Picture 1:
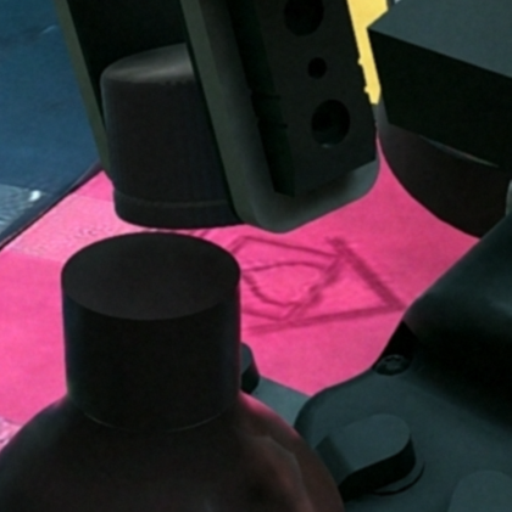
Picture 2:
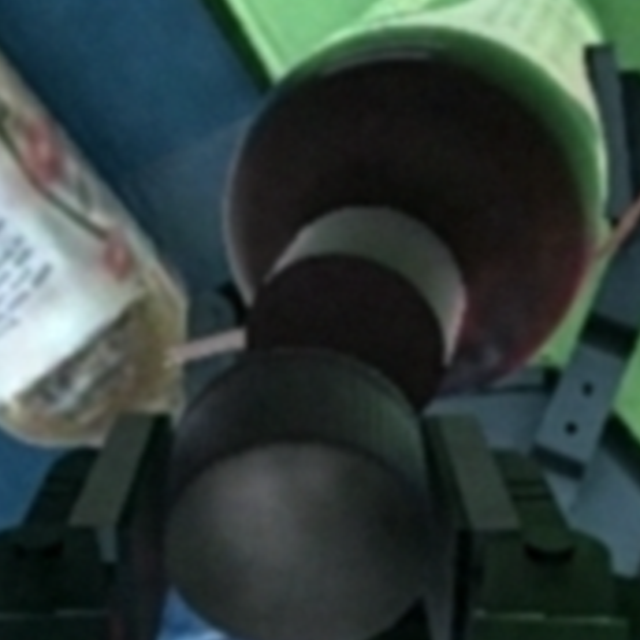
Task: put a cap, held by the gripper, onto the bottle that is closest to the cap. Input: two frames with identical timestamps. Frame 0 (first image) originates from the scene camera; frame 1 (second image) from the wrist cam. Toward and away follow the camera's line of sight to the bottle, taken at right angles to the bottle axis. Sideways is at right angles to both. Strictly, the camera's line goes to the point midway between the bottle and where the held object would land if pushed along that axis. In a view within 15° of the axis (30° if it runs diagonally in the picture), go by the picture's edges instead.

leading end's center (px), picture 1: (222, 203)
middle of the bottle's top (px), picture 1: (150, 273)
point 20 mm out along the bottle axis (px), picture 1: (146, 156)
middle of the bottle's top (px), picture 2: (343, 349)
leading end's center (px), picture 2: (297, 454)
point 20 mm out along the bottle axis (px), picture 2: (307, 417)
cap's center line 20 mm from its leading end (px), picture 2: (297, 543)
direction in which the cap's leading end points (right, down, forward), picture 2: [-0.01, -0.35, 0.94]
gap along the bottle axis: 10 mm
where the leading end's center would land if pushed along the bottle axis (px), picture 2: (316, 418)
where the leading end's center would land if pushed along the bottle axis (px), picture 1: (223, 263)
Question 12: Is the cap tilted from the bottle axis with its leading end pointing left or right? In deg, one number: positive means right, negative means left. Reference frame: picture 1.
6
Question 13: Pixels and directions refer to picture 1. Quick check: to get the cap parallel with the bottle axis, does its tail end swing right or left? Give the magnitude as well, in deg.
right, 6°
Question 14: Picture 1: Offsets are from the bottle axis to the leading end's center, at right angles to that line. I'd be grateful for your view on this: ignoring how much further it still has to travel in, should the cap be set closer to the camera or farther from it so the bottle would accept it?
closer
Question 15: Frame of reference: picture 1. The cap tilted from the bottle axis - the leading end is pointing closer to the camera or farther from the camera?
closer
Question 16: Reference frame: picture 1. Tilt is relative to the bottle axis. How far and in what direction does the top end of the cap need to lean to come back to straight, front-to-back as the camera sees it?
13° toward the camera
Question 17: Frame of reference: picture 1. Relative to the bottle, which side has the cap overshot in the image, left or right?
Right
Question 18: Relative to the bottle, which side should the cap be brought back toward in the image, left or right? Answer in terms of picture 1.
Left
